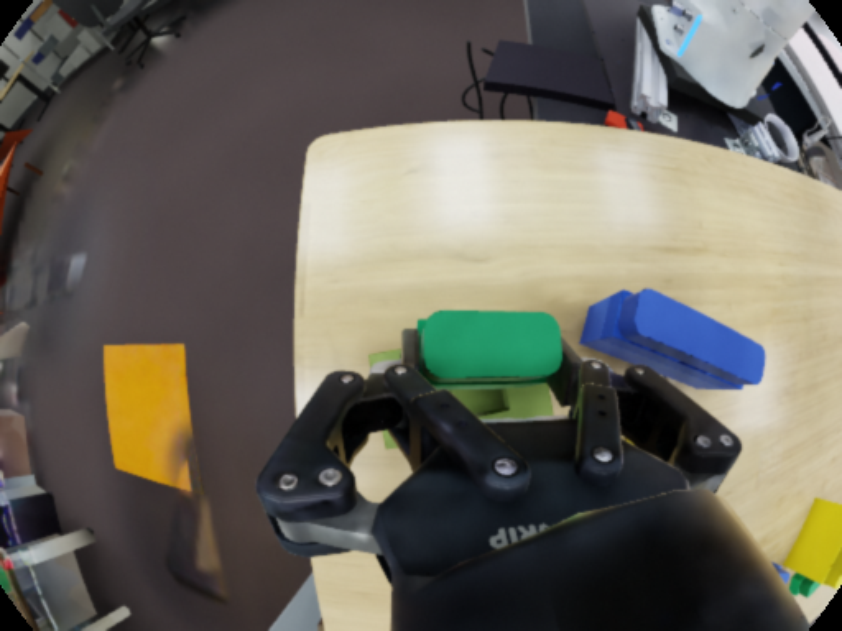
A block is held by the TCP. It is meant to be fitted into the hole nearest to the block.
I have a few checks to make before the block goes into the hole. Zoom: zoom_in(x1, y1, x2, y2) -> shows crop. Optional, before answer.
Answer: zoom_in(340, 200, 620, 480)
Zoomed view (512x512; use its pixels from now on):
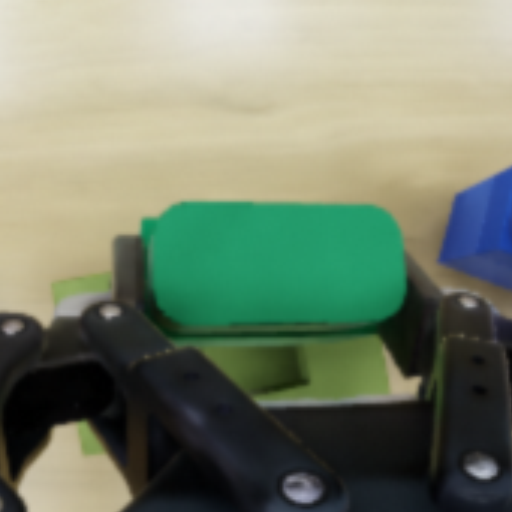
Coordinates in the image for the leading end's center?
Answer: [236, 296]
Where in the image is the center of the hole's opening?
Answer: [202, 354]
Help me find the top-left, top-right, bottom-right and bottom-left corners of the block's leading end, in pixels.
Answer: [136, 247], [328, 248], [333, 343], [136, 347]
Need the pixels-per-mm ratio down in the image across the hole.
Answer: 3.0
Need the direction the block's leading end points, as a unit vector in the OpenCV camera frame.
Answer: [-0.05, 0.26, 0.96]
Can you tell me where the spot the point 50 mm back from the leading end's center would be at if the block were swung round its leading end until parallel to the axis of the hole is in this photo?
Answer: [250, 291]
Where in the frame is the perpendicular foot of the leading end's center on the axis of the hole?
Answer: [203, 356]
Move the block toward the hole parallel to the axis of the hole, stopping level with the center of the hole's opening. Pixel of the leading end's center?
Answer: [235, 297]
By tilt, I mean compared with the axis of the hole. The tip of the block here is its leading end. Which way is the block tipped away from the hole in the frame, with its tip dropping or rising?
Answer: dropping
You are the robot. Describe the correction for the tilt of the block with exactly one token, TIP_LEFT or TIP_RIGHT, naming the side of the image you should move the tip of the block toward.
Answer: TIP_RIGHT
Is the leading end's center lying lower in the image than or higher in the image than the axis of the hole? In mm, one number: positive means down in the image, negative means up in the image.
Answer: -19
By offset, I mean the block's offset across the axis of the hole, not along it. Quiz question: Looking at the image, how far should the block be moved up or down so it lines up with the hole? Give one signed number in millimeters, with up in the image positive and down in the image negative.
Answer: -19 mm
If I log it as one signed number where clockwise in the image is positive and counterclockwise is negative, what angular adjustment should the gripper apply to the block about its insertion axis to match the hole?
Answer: -11°
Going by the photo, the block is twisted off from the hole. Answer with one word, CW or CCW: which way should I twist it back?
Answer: CCW
